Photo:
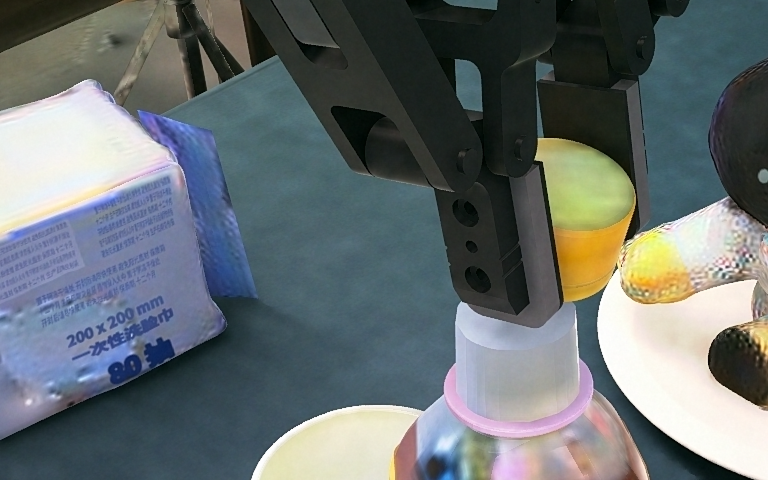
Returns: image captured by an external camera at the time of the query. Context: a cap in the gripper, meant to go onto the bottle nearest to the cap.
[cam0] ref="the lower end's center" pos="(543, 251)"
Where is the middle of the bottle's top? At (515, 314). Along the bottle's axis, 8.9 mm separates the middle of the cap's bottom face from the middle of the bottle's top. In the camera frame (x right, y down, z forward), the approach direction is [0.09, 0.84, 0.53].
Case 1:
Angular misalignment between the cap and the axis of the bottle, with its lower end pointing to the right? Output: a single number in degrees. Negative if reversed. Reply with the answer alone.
-14

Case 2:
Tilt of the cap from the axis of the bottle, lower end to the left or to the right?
Left

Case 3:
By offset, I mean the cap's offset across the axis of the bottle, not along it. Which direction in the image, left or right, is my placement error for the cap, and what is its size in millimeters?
Right, 7 mm

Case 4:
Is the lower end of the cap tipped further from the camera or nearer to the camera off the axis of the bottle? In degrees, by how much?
10° further

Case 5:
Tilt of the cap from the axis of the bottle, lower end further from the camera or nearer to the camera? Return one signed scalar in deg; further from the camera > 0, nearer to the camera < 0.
10

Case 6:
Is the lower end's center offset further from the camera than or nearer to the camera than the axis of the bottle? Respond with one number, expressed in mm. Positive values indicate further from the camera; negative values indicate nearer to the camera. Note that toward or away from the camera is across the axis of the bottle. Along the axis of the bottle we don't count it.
11

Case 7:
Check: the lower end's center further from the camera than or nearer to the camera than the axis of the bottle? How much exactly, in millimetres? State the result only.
11 mm further
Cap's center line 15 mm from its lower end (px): (558, 202)
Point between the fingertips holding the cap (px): (557, 243)
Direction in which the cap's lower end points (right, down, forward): [-0.14, 0.73, 0.67]
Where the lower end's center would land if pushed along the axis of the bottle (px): (545, 284)
